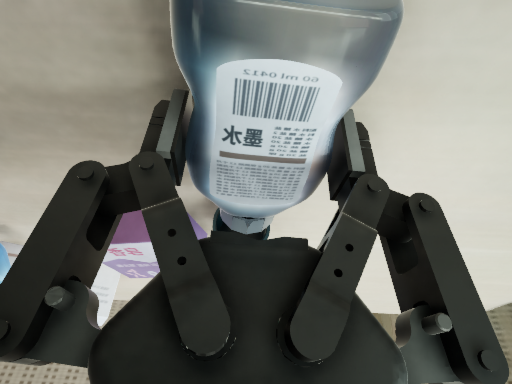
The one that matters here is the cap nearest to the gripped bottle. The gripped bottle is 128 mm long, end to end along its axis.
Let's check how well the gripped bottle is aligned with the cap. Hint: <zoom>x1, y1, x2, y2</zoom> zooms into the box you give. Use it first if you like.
<zoom>90, 0, 360, 270</zoom>
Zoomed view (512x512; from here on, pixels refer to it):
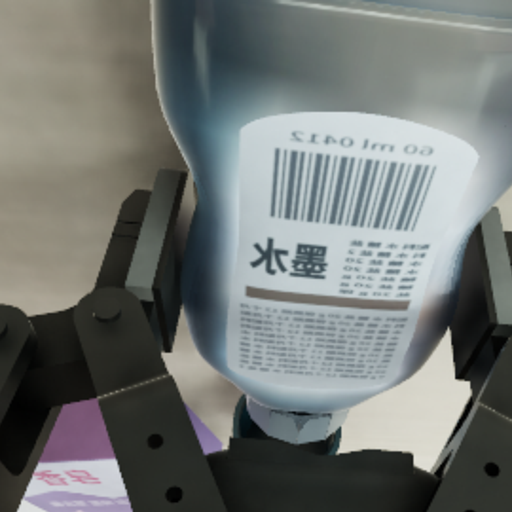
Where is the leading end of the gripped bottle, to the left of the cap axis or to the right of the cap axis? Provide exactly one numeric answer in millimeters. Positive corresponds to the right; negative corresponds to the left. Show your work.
Leading end at [298, 394], cap at [287, 424]
Gap along the axis ≈ 24.1 mm
Pushed straight in, it lands at [292, 429]
Its miss has a component of 6.1 px to the right
Scale that way ≈ 2.77 px/mm
Offset = 6.1 / 2.77 = 2.2 mm
Answer: 2.2
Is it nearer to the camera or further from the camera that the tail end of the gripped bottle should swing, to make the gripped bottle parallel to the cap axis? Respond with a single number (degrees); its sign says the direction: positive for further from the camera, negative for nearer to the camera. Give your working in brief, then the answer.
If it were straight, the gripped bottle would be seen about 31° from end-on
It's seen about 30° from end-on
Its tail end leans 31 - 30 = 1° nearer to the camera, so its leading end points further from the camera
Answer: 1
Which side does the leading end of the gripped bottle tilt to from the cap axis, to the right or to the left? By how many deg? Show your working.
Leading end at [298, 394]
50 mm back along its center line: [316, 297]
If it were straight, that would be at [313, 293]
The difference has a component of 3.9 px to the right
At about 3.95 px/mm, that's 3.9 / 3.95 = 1.0 mm
Its tail end leans asin(1.0 / 50) = 1° that way, so its leading end points to the left
Answer: Left, 1°
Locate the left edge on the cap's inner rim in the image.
[239, 417]
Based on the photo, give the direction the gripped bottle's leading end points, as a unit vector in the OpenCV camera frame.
[-0.12, 0.54, 0.83]
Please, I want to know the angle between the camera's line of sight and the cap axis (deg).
28°
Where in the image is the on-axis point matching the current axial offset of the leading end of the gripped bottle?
[292, 389]
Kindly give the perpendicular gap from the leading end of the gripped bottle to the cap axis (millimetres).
2.7 mm
